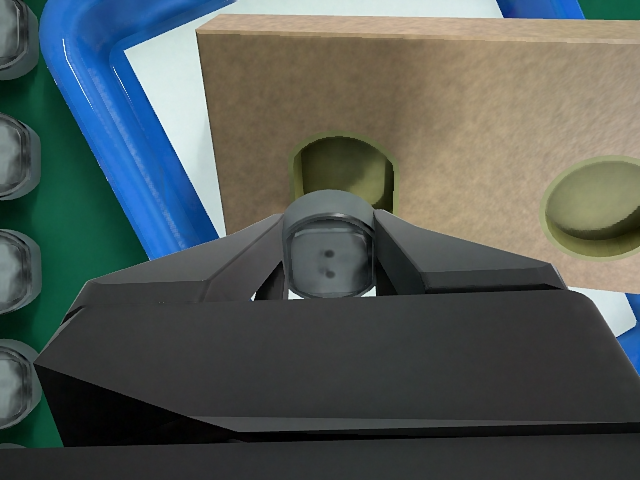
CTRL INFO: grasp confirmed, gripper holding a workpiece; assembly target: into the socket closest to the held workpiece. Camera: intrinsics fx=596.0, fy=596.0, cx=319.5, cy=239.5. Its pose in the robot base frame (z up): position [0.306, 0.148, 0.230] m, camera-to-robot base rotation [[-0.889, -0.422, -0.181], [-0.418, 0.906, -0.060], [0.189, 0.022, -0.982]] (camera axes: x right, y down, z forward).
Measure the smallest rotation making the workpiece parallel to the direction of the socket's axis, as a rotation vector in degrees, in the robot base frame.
[-6, 9, -7]
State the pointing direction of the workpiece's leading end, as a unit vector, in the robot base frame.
[0.07, -0.57, -0.82]
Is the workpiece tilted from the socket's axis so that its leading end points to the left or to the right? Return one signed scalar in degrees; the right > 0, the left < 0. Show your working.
Leading end at (330, 233)
10 mm back along its center line: (330, 255)
If it were straight, that would be at (321, 254)
The difference has a component of 8.5 px to the right
At about 3.97 px/mm, that's 8.5 / 3.97 = 2.1 mm
Its tail end leans asin(2.1 / 10) = 12° that way, so its leading end points to the left
Answer: -12
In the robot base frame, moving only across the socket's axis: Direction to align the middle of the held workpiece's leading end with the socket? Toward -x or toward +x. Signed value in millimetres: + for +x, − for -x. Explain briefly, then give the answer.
Move to the right ≈ -1.6 mm, along [-0.98, -0.02, 0.19]
Move further from the camera ≈ -4.8 mm, along [-0.14, 0.77, -0.63]
x: -1.6 × -0.98 + -4.8 × -0.14 = 2.2 mm
Answer: 2.2
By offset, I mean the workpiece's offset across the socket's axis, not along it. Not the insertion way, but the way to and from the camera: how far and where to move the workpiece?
4.8 mm closer to the camera
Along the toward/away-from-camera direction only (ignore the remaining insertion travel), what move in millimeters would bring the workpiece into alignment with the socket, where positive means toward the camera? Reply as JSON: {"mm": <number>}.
{"mm": 4.8}
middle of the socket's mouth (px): (342, 189)
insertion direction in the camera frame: [0.24, -0.54, 0.81]
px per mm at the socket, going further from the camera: 3.1
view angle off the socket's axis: 31 deg
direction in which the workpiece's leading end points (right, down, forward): [0.02, -0.56, 0.83]
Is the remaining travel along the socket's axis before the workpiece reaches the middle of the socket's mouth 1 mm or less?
no
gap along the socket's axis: 15.3 mm
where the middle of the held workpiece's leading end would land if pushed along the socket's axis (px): (342, 204)
